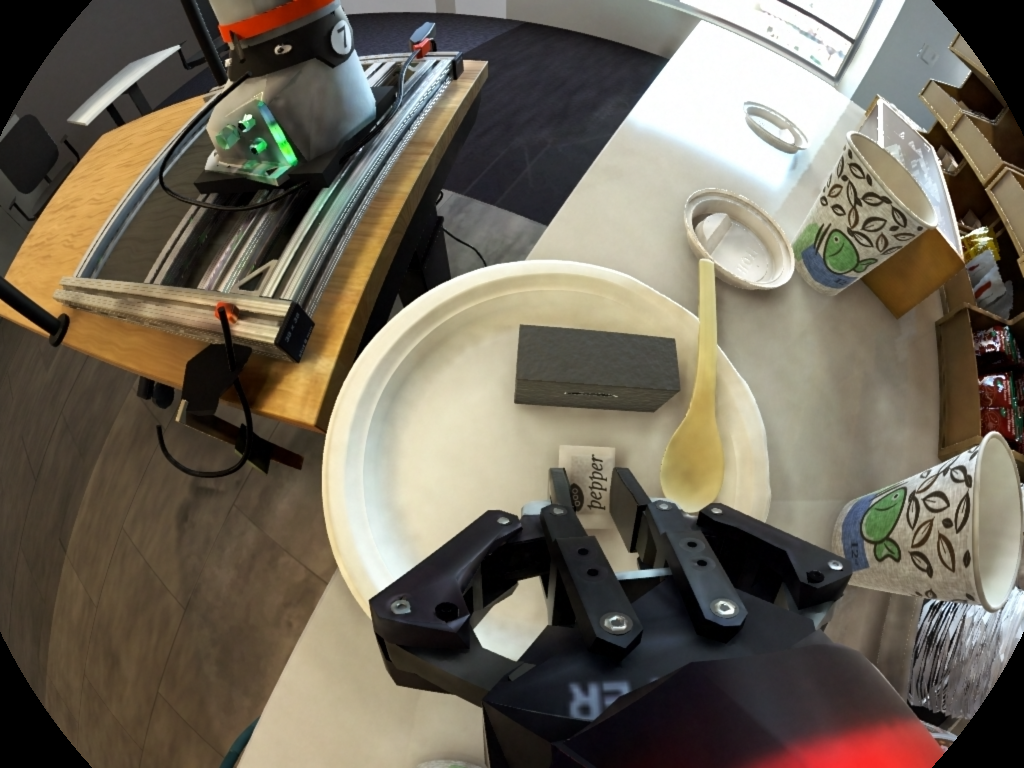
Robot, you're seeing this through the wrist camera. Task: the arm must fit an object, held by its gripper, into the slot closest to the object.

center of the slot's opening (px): [587, 393]
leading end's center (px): [587, 446]
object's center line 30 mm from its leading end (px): [585, 511]
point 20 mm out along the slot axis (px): [587, 435]
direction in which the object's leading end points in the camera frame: [0.07, -0.95, 0.30]
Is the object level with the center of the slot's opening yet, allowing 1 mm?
no
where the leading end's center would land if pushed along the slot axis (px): [588, 398]
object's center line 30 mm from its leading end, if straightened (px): [586, 511]
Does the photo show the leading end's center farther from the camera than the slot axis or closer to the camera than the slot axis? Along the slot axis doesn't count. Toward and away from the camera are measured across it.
farther
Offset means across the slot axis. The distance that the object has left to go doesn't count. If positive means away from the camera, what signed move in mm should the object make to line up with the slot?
-6.4 mm
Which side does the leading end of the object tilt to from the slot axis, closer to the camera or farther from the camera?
closer
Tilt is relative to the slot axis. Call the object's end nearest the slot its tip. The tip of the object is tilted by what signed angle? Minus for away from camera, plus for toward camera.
+2.9°
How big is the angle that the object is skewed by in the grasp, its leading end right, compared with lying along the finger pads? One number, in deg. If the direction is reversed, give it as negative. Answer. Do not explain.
2.7
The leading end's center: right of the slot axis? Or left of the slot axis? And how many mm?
right, 0.4 mm
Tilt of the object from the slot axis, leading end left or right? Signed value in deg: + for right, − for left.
0.6
